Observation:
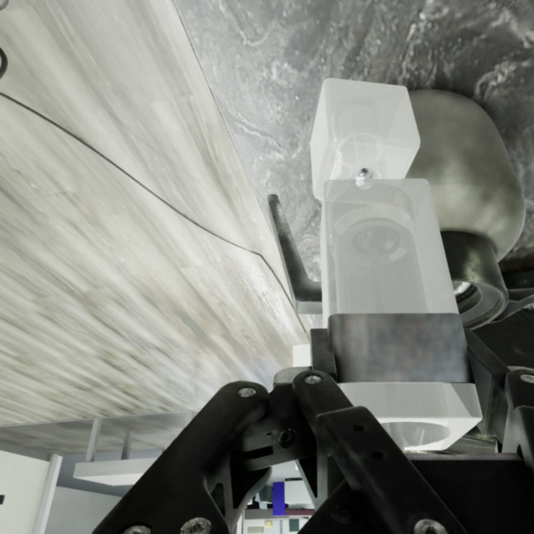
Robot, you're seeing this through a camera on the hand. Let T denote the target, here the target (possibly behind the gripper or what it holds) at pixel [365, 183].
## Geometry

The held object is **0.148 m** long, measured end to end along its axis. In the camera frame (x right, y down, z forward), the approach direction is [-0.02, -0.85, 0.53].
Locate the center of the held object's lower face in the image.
[369, 213]

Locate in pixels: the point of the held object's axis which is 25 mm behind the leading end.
[374, 255]

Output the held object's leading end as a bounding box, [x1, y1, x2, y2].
[319, 177, 429, 243]

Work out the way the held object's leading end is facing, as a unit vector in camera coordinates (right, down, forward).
[0.01, -0.84, 0.55]

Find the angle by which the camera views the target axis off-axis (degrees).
47°

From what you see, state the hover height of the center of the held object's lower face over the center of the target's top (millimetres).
22.3 mm

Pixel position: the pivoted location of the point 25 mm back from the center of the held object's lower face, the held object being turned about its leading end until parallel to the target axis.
[375, 255]

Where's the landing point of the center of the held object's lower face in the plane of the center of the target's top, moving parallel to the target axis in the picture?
[364, 180]

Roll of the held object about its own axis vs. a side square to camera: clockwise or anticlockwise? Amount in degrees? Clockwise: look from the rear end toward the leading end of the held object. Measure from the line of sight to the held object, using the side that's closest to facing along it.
clockwise, 12°

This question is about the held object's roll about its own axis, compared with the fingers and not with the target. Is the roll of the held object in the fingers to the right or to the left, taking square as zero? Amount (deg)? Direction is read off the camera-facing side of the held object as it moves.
0°

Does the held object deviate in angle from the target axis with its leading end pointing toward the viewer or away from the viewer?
away

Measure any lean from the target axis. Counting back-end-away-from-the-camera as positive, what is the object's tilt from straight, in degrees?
-2 degrees

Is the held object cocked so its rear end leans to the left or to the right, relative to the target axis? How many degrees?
left, 1°

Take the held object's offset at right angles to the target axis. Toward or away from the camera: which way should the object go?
Away from the camera

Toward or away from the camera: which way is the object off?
Toward the camera
